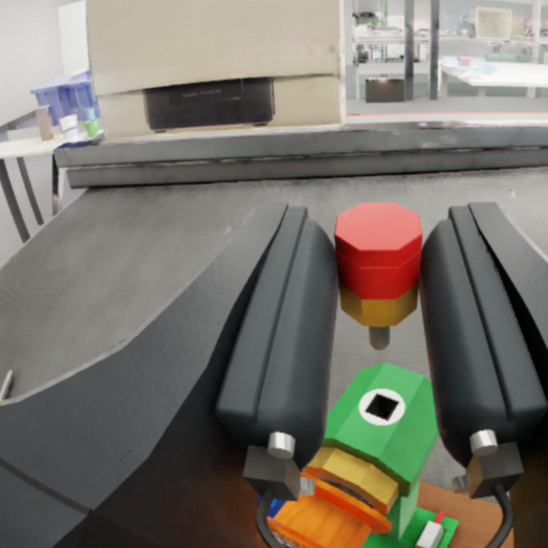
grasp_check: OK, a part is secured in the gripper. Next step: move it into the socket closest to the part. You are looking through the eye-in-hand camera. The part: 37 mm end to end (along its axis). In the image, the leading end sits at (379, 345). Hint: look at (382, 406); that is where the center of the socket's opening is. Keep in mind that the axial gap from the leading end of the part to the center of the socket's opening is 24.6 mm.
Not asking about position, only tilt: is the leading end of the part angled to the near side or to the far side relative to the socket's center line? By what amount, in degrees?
4° to the far side
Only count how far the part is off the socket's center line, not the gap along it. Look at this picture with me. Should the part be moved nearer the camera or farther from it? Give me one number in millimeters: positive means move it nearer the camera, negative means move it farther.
+3 mm
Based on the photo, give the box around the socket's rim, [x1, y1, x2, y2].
[366, 394, 397, 419]
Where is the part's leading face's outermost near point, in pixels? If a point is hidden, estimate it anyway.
(379, 352)
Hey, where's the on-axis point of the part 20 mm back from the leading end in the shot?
(378, 288)
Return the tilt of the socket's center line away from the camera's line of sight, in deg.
32
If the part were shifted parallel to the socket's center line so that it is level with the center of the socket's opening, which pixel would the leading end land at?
(381, 398)
